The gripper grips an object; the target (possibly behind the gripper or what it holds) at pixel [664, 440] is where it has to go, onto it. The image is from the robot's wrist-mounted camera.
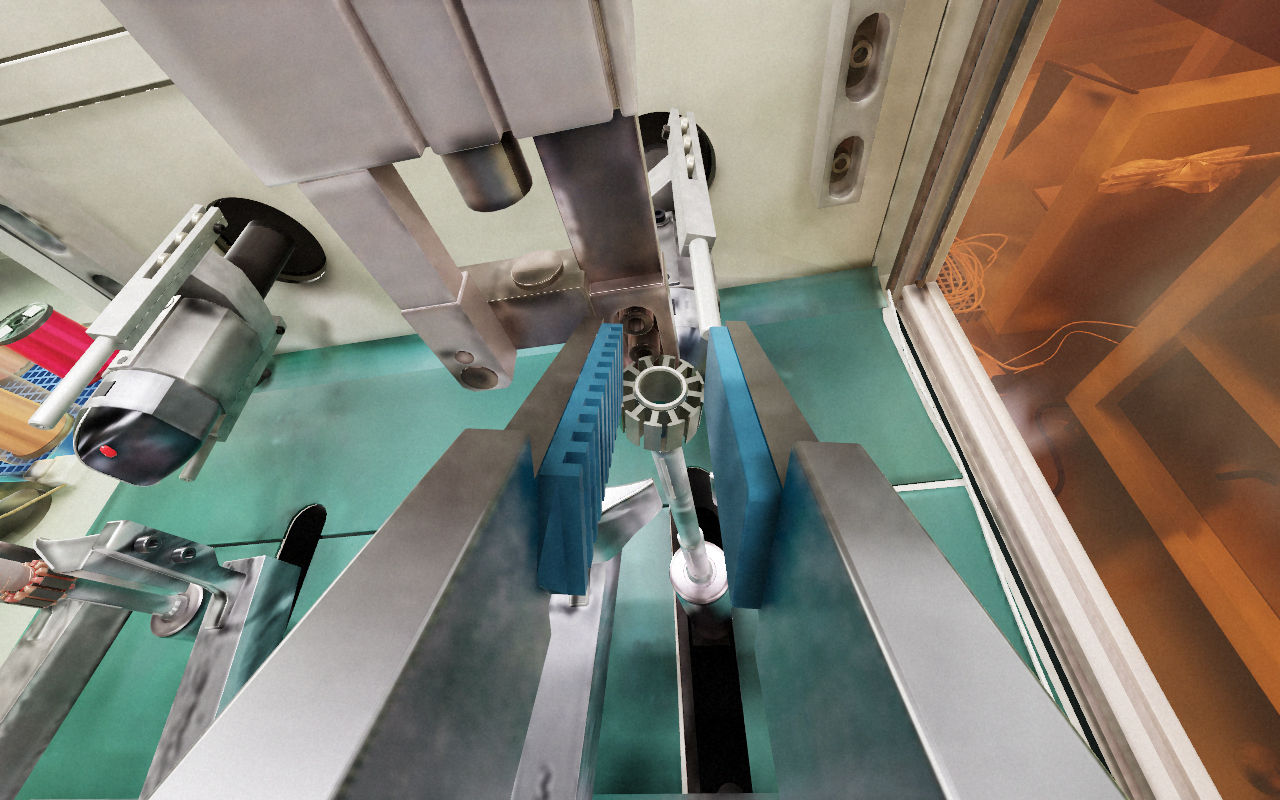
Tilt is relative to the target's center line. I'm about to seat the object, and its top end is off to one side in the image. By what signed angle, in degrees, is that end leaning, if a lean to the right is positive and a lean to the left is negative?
9.8°

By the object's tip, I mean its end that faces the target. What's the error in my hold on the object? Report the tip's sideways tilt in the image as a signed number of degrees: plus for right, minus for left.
-9.8°
